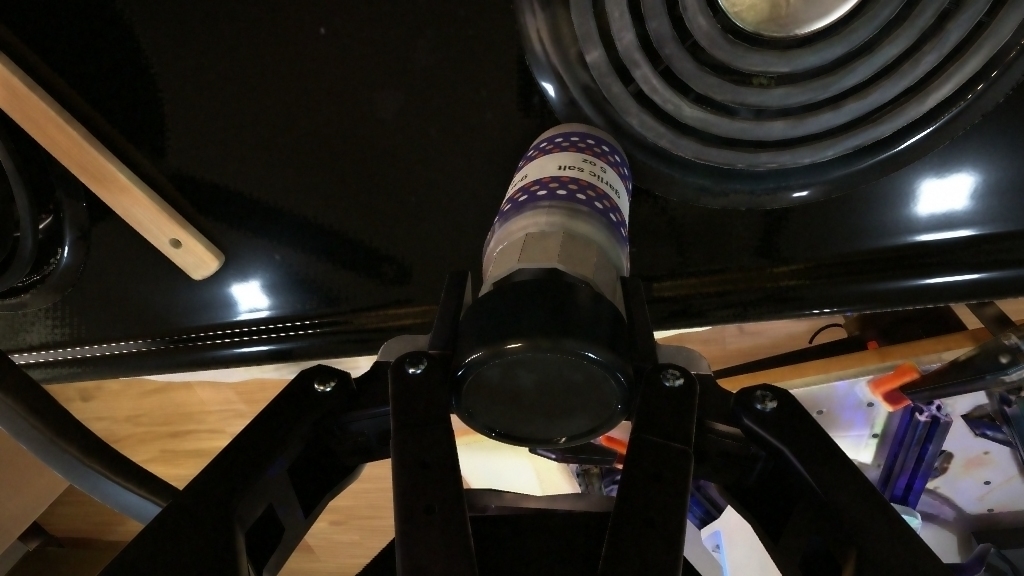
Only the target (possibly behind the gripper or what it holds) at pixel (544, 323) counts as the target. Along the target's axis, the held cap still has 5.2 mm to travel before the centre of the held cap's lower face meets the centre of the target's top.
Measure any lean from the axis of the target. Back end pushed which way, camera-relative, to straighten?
Toward the camera.
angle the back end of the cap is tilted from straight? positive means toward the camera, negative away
-9°
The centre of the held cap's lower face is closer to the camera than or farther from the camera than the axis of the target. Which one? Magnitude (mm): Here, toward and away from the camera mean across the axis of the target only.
0.4 mm farther
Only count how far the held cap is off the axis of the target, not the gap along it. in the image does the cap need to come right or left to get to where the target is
left
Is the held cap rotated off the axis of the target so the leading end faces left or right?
left
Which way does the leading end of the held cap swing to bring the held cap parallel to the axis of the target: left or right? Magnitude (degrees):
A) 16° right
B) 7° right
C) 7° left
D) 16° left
B
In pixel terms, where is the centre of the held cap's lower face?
[543, 336]
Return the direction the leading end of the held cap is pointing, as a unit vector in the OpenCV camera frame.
[0.07, -0.70, 0.71]
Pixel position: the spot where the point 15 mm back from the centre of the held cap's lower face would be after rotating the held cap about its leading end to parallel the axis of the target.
[535, 375]
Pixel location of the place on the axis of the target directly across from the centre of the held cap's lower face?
[541, 335]
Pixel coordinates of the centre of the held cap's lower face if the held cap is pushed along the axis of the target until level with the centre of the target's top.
[546, 324]
